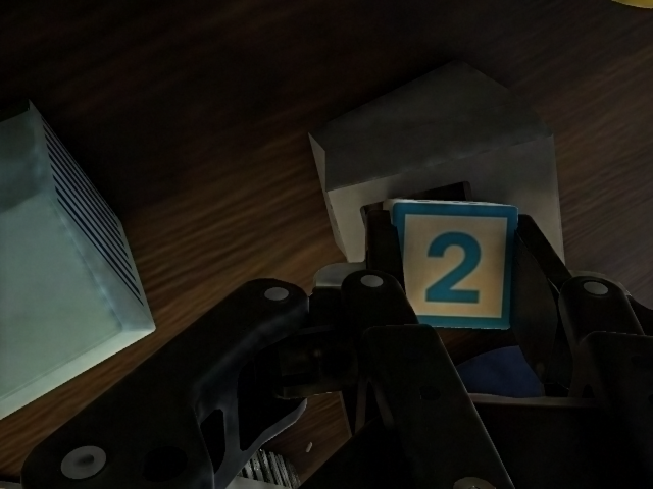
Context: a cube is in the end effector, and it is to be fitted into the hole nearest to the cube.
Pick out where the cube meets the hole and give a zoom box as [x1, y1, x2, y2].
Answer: [270, 120, 570, 420]
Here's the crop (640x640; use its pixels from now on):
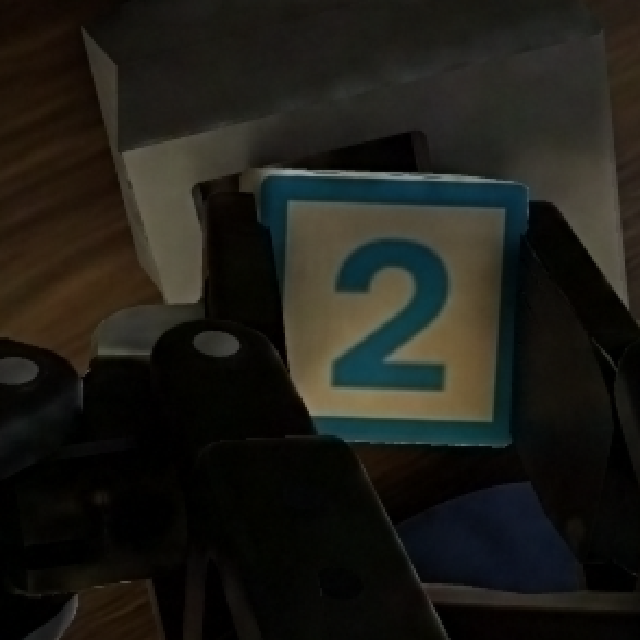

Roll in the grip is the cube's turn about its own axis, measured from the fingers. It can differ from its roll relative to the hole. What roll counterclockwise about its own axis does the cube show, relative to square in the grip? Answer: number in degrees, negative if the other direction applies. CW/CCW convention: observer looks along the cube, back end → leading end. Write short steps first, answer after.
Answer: Across its leading end, its midline runs from (341, 393) to (352, 170)
Square in the fingers, that would run from (340, 393) to (353, 170)
So it's rolled about 0°
Final answer: 0

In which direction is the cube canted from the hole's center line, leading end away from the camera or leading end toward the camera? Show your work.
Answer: Leading end at (347, 283)
30 mm back along its center line: (389, 312)
If it were straight, that would be at (385, 420)
The difference has a component of 87.7 px toward the camera
At about 6.91 px/mm, that's 87.7 / 6.91 = 12.7 mm
Its back end leans asin(12.7 / 30) = 25° that way, so its leading end points away from the camera
Final answer: away

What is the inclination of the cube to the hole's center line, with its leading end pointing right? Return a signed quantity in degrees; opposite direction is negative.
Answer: -7

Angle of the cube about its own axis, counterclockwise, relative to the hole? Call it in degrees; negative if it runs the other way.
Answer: -17

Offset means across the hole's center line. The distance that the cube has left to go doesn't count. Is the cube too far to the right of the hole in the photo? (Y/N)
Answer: Y

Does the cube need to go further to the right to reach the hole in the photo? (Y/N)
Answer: N

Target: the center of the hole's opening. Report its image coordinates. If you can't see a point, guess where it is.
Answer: (327, 255)

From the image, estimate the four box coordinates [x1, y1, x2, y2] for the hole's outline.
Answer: [188, 127, 458, 370]

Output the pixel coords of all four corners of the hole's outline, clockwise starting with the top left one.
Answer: (188, 184), (424, 127), (458, 321), (240, 370)

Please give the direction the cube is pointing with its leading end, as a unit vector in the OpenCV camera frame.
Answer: [0.01, -0.10, 1.00]

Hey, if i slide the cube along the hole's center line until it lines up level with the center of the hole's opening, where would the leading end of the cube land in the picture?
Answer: (338, 252)
